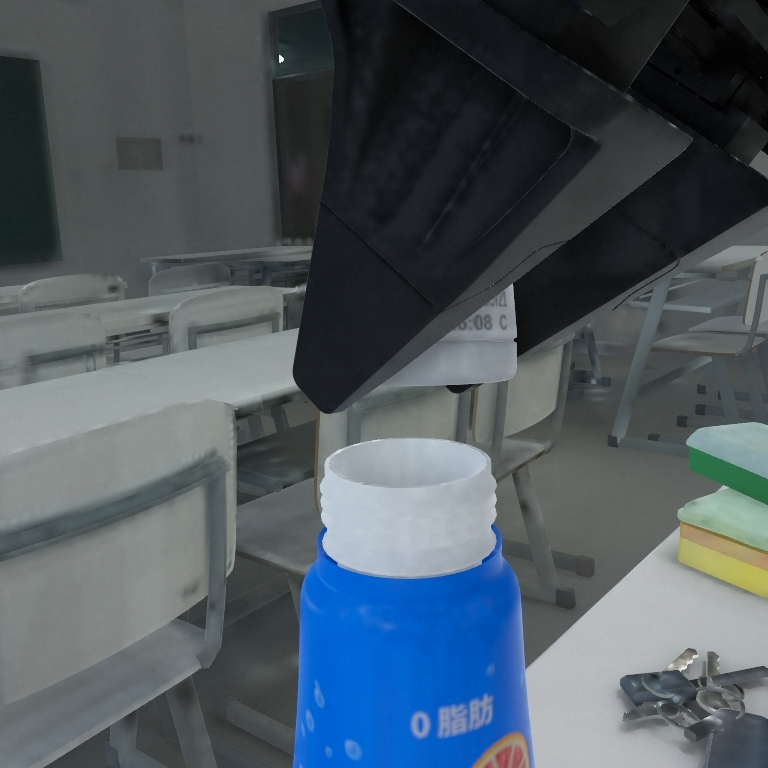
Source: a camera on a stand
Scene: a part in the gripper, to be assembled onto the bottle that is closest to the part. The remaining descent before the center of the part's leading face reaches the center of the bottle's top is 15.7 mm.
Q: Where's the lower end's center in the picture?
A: (410, 379)
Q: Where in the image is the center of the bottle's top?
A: (407, 461)
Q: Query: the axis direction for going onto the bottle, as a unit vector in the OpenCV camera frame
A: [0.02, 0.97, 0.22]
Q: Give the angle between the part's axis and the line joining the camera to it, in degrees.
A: 86.8°
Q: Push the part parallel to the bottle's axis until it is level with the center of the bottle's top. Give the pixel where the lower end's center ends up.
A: (411, 457)
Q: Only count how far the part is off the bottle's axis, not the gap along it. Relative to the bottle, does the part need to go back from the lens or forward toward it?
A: Forward toward the lens, 2.5 mm.
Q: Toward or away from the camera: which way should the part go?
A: Toward the camera
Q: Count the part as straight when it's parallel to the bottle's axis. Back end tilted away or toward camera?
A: away
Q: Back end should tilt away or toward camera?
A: toward
